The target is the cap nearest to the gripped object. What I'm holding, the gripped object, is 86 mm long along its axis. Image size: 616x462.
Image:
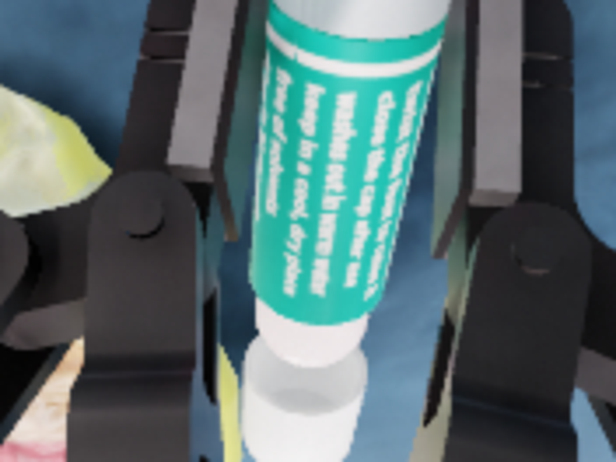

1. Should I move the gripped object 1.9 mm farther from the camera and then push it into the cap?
No. That move goes the wrong way. Shift the gripped object 1.9 mm closer to the camera. Then push it straight in.
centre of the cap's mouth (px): [306, 365]
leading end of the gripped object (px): [308, 332]
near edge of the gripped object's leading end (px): [304, 367]
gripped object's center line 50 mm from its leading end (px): [338, 129]
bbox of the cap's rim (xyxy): [252, 325, 358, 408]
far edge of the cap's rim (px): [311, 326]
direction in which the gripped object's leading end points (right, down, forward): [-0.06, 0.70, 0.72]
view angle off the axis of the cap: 40°
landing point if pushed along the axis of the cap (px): [305, 358]
